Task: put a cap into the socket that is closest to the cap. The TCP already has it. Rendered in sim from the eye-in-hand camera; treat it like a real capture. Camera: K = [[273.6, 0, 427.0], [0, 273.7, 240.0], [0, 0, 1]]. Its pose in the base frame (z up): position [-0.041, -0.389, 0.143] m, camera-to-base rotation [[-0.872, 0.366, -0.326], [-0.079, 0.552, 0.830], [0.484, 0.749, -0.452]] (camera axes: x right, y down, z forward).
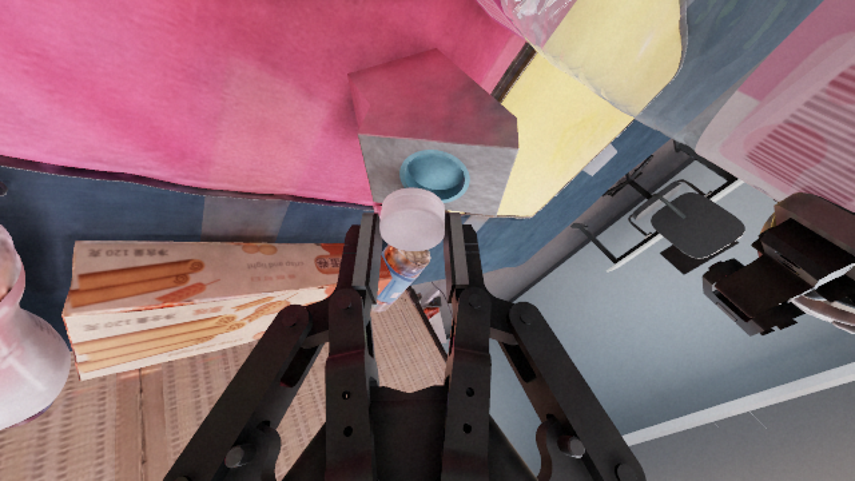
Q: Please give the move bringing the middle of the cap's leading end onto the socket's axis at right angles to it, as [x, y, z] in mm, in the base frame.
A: [-6.0, -2.1, 4.6]
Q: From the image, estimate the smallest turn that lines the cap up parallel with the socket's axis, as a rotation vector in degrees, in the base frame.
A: [-2, 8, 2]
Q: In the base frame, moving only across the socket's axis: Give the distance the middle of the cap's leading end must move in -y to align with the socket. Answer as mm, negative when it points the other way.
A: +2.1
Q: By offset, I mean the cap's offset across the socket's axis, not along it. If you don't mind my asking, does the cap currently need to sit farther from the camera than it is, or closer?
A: closer
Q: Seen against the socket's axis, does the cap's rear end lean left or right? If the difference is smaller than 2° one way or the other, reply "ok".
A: Right
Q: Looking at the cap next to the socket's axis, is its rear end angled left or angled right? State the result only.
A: Right
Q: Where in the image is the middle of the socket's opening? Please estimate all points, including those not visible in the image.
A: x=434, y=179
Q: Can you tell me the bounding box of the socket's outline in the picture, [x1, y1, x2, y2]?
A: [404, 154, 464, 200]
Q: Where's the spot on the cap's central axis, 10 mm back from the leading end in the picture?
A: x=412, y=226
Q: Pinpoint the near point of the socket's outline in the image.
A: x=440, y=155
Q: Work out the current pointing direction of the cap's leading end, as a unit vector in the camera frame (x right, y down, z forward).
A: [0.01, -0.80, 0.60]
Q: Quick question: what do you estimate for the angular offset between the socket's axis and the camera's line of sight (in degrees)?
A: 43
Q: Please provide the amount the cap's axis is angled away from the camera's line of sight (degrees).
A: 47
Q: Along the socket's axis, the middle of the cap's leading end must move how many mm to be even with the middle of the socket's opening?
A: 23.3 mm
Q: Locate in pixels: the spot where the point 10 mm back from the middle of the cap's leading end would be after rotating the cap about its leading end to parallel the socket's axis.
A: x=410, y=226
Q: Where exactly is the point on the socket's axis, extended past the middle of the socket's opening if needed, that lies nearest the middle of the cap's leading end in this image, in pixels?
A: x=428, y=210
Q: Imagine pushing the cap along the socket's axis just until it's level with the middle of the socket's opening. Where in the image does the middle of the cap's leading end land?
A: x=420, y=179
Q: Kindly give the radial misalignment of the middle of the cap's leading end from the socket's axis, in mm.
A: 7.9
